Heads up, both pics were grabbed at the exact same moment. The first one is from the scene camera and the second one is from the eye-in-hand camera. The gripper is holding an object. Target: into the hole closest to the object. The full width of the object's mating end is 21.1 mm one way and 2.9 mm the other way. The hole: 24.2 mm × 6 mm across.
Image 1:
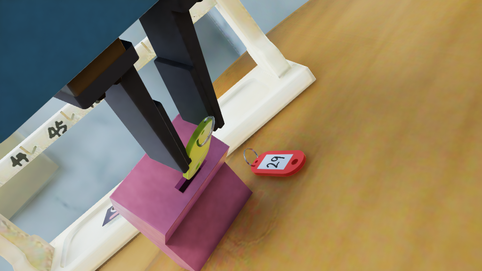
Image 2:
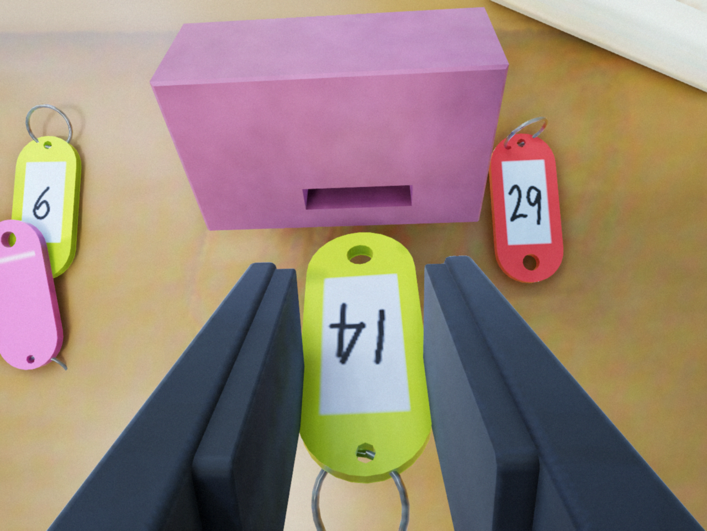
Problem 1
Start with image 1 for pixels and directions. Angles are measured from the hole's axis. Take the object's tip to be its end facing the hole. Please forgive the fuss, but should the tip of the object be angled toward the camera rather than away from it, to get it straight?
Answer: No
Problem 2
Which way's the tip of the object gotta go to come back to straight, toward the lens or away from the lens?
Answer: Away
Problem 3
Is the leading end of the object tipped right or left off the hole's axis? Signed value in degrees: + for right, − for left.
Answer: 1
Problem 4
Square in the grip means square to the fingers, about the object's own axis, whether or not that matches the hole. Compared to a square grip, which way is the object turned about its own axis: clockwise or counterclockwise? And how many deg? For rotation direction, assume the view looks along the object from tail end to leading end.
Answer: Counterclockwise, 3°
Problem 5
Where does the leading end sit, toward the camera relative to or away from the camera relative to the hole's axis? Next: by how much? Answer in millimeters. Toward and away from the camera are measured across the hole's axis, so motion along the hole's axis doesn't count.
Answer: Toward, 0.5 mm
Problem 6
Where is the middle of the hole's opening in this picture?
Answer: (191, 173)
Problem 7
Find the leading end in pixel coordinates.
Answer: (195, 168)
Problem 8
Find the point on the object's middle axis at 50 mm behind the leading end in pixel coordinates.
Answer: (200, 127)
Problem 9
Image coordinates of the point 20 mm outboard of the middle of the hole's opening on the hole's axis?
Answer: (193, 161)
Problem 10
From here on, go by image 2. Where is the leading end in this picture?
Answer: (359, 237)
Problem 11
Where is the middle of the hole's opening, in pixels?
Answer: (357, 197)
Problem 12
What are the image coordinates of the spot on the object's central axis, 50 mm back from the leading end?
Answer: (366, 483)
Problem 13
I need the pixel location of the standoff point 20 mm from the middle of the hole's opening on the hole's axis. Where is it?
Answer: (357, 264)
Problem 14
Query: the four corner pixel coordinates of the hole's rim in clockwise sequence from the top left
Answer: (302, 189), (412, 185), (411, 205), (305, 209)
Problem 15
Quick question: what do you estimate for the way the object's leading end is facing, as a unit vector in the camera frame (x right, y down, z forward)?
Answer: [-0.01, -0.73, 0.69]
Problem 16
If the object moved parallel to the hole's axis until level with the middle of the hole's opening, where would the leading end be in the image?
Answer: (359, 204)
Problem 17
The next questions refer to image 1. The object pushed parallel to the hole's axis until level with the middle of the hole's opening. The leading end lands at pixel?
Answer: (194, 175)
